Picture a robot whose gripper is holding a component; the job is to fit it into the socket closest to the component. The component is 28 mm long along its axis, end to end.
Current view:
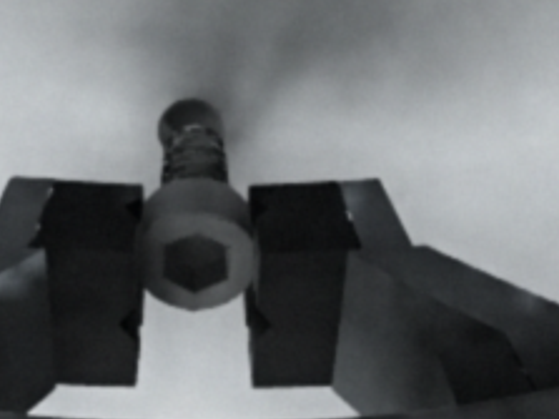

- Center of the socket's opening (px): (191, 130)
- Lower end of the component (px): (194, 150)
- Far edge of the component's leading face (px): (196, 178)
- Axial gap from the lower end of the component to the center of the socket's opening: 2.4 mm
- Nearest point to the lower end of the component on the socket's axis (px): (191, 135)
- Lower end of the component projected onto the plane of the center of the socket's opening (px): (194, 146)
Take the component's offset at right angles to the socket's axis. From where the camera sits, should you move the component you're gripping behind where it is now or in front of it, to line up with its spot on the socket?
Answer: In front
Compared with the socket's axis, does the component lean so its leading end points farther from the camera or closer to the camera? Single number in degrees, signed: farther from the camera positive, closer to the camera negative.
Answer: -9
